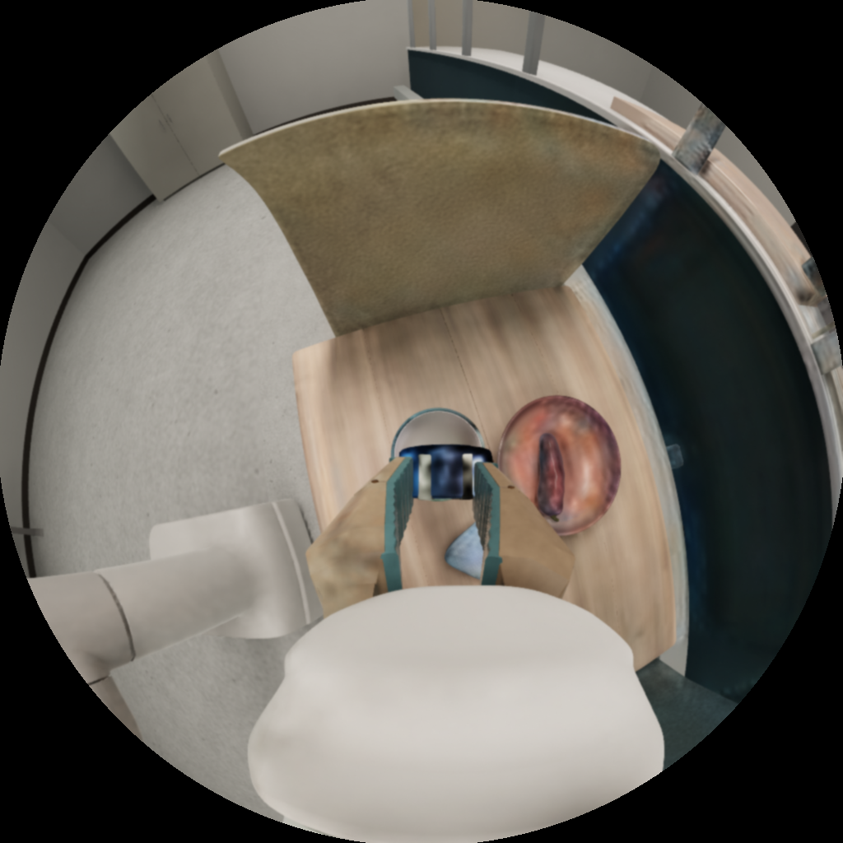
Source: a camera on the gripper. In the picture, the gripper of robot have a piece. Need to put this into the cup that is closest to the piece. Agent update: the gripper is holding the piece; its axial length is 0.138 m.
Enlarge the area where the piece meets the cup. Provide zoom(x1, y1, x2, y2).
zoom(360, 350, 640, 630)
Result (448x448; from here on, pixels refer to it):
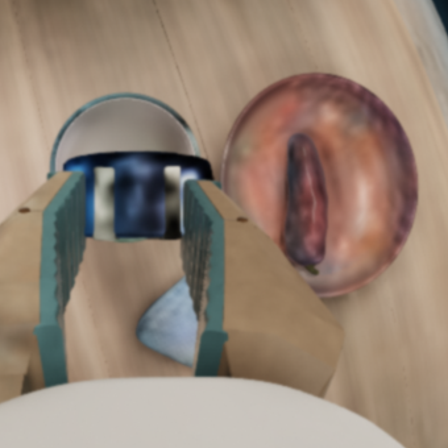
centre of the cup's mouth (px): x=125, y=165
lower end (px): x=132, y=214
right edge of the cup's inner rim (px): x=197, y=164
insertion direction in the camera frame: [0.04, 0.25, 0.97]
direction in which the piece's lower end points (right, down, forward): [0.06, 0.26, 0.96]

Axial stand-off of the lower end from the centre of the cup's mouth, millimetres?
Hard to tell when looking along the axis: probably 0 to 17 mm. A side view would settle it.
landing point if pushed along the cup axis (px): x=131, y=215
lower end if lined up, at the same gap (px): x=126, y=163
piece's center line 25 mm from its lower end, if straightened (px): x=133, y=213

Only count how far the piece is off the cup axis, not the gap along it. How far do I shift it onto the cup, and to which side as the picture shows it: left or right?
3.8 mm to the left

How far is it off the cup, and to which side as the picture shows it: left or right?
3.8 mm to the right

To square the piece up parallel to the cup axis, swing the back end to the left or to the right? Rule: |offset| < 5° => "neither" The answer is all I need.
neither

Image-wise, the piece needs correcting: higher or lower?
Higher

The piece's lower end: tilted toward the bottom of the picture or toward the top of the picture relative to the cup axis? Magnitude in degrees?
1° down
